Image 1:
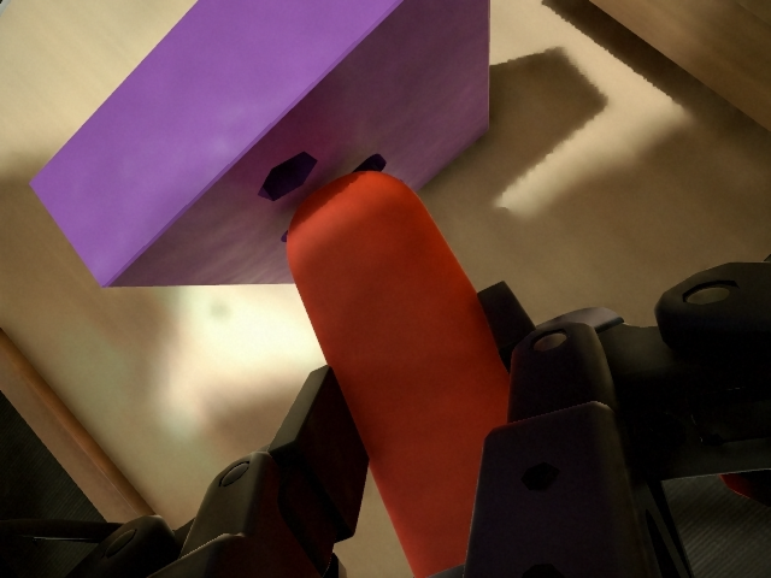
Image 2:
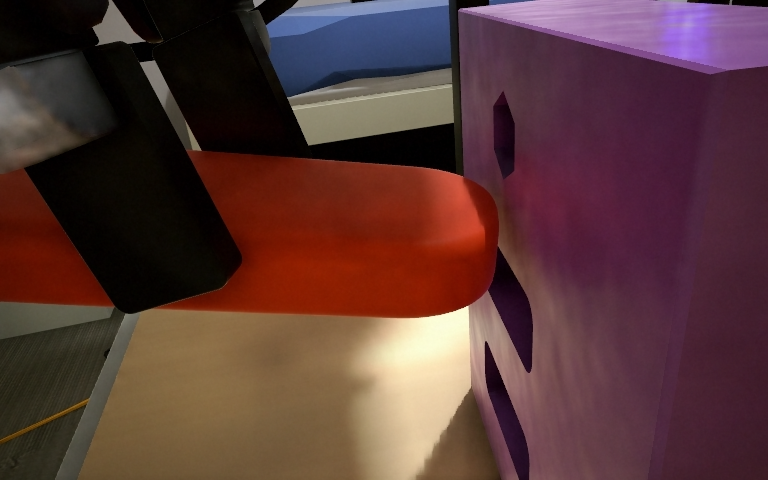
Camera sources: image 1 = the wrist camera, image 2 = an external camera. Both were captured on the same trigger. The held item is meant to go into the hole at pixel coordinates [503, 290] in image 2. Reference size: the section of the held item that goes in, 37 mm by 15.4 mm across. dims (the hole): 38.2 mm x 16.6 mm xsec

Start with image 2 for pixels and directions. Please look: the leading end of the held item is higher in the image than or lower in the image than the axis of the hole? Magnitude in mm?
Higher, 10 mm
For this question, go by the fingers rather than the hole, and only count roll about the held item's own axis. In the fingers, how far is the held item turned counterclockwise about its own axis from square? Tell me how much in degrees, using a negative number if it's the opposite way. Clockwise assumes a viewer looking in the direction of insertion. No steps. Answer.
-3
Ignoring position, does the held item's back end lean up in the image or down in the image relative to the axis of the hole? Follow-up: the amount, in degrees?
Up, 10 degrees
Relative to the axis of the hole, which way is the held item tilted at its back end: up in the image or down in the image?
Up
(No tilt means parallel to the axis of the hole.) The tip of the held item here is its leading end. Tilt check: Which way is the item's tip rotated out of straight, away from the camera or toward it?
The tip is rotated 6° toward the camera.
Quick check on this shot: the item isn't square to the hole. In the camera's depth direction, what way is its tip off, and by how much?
Toward the camera, 6°
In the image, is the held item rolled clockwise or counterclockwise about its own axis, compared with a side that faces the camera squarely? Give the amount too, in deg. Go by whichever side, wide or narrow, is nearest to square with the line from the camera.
Clockwise, 29 degrees
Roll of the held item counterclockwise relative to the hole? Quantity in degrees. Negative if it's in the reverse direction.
-4
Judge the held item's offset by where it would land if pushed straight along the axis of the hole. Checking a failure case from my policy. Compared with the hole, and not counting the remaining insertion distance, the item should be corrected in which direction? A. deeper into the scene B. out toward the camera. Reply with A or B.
A
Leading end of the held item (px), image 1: [333, 189]
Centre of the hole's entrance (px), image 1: [334, 201]
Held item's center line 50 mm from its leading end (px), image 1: [418, 360]
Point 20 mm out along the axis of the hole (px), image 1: [375, 253]
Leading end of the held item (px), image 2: [496, 239]
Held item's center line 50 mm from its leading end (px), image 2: [242, 225]
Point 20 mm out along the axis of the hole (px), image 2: [407, 302]
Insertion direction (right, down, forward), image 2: [0.99, -0.12, 0.02]
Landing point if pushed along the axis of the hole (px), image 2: [508, 238]
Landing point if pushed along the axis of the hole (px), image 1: [328, 183]
